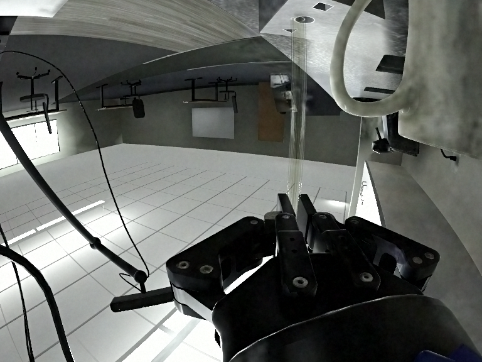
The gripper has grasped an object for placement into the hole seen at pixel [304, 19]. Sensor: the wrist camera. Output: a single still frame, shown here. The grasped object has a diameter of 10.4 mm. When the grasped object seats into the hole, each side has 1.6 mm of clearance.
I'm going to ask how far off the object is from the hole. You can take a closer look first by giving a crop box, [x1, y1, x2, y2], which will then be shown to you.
[240, 0, 340, 100]
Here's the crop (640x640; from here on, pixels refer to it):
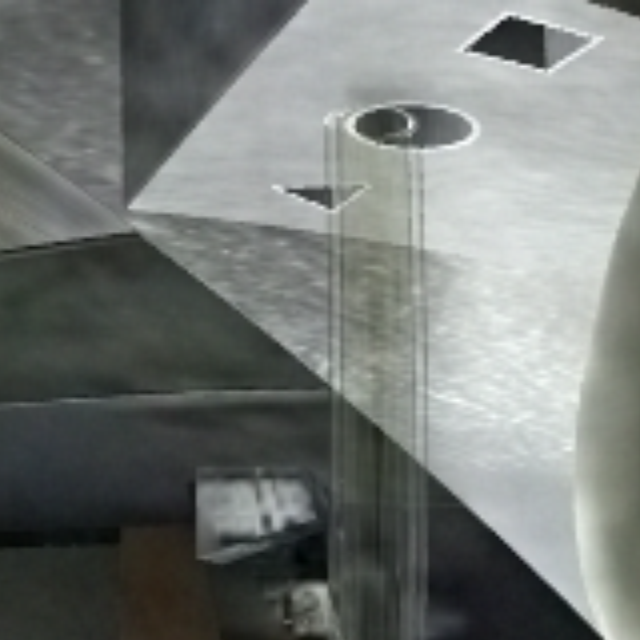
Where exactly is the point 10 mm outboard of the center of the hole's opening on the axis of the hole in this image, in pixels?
[416, 204]
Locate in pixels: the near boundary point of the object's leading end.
[370, 103]
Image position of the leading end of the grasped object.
[372, 121]
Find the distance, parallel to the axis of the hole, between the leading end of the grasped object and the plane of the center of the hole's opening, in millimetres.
3.0 mm
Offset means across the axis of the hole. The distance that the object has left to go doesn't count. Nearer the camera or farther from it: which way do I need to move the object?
Farther from it.
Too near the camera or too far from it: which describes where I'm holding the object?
Too near the camera.
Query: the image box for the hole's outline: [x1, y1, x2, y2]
[353, 105, 472, 148]
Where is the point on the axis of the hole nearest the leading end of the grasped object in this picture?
[414, 150]
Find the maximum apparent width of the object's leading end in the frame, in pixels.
96 px
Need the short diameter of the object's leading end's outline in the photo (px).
36 px
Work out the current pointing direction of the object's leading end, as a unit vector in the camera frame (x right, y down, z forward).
[0.01, -0.95, -0.30]
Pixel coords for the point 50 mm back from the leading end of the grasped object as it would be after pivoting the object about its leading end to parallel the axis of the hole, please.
[376, 555]
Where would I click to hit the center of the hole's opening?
[413, 127]
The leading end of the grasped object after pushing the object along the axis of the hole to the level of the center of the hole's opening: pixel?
[371, 98]
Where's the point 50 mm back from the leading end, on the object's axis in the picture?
[377, 554]
